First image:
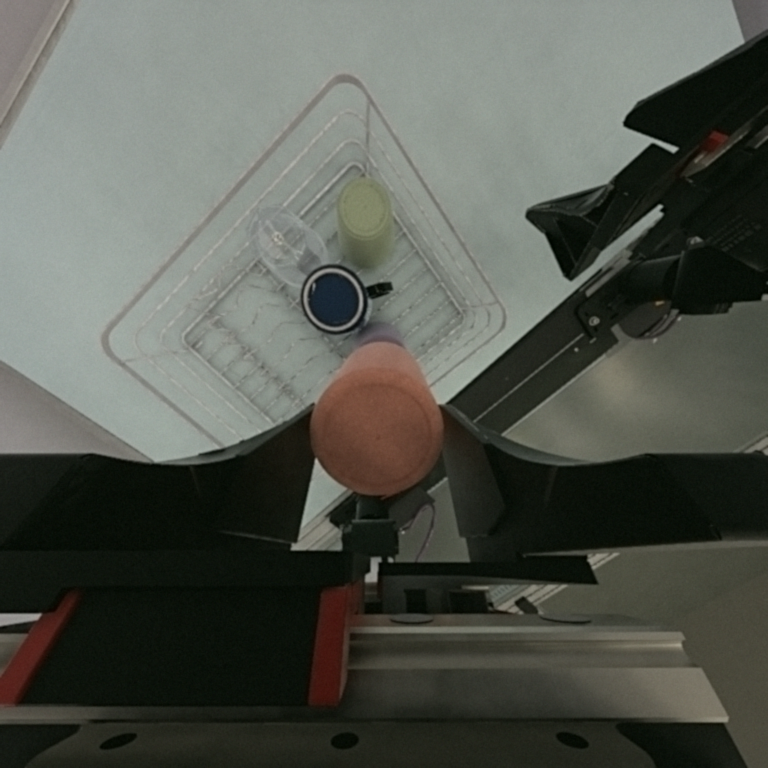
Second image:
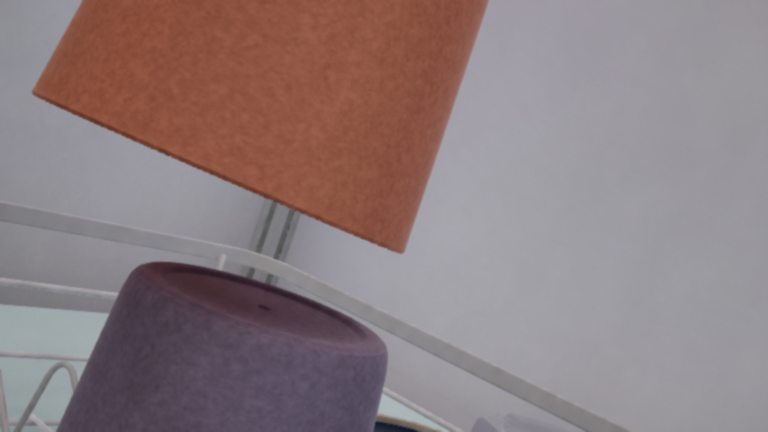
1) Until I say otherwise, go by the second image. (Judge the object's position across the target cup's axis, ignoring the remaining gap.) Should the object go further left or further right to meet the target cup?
right

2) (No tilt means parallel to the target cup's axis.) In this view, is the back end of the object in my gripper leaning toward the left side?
No

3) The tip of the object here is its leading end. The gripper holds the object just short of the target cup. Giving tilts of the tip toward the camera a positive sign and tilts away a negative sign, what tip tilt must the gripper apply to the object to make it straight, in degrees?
-3.3°

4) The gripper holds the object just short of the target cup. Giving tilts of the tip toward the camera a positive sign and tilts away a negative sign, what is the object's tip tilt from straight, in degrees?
+3.3°
